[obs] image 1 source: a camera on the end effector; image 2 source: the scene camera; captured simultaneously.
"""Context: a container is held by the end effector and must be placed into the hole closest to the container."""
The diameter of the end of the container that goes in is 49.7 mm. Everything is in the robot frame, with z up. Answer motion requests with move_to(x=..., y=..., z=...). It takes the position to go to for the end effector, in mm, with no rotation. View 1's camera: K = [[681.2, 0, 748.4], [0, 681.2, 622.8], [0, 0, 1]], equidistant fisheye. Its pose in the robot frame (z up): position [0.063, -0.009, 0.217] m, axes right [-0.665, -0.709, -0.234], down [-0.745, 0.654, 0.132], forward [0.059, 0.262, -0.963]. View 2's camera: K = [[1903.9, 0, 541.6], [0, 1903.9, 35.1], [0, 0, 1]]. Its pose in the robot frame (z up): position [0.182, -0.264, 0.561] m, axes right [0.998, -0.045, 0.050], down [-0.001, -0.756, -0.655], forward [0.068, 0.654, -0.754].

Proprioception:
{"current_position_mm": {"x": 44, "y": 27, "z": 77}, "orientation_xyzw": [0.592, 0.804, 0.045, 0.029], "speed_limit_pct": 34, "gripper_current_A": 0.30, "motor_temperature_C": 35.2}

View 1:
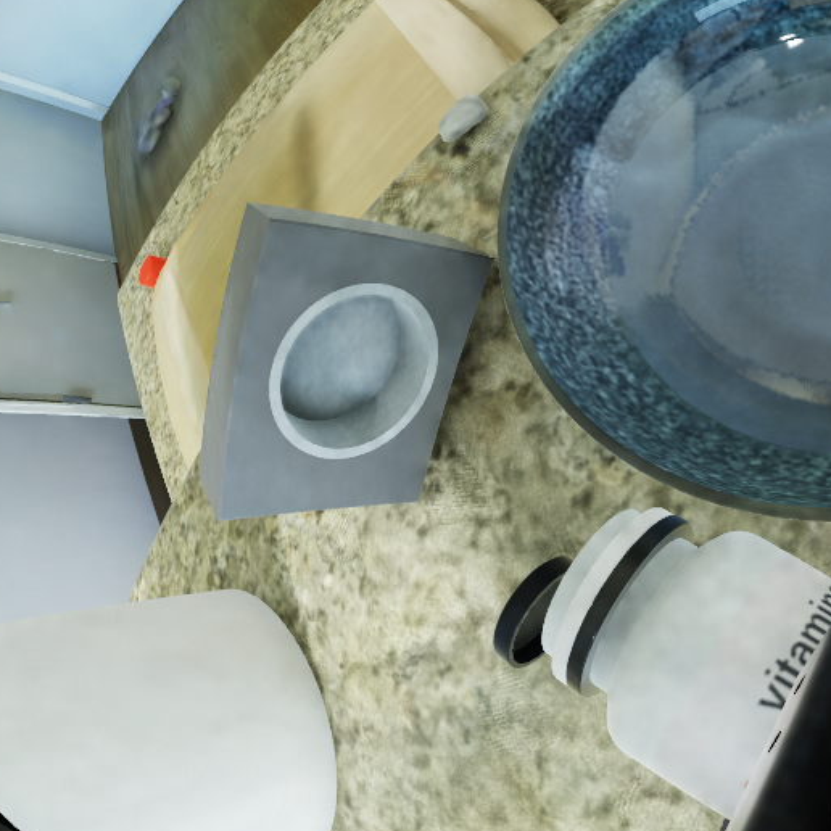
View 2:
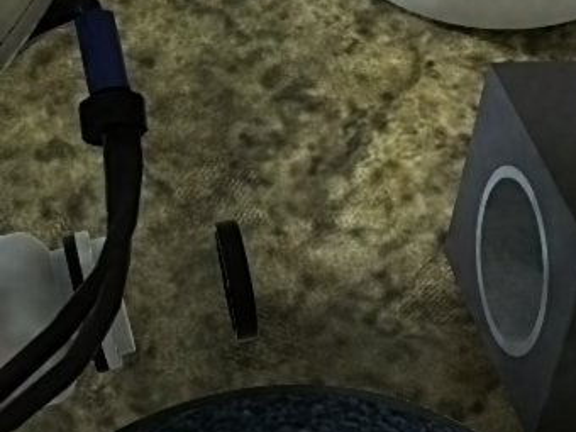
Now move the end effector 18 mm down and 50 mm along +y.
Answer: move_to(x=44, y=77, z=59)
